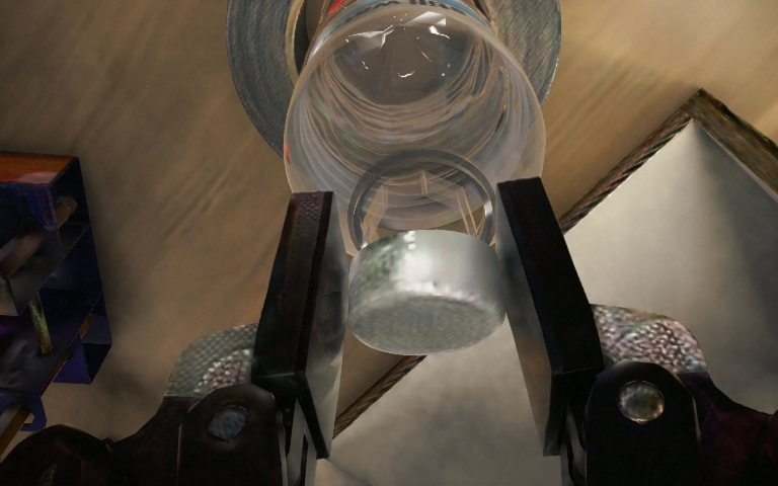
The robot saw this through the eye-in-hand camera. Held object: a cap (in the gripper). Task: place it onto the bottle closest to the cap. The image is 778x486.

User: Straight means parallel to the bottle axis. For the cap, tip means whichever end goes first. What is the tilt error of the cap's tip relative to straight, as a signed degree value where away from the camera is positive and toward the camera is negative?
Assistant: -28.7°
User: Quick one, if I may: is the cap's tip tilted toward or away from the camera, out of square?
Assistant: Toward
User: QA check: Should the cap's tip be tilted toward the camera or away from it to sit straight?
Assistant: The tip should be tilted 28.7° away from the camera.
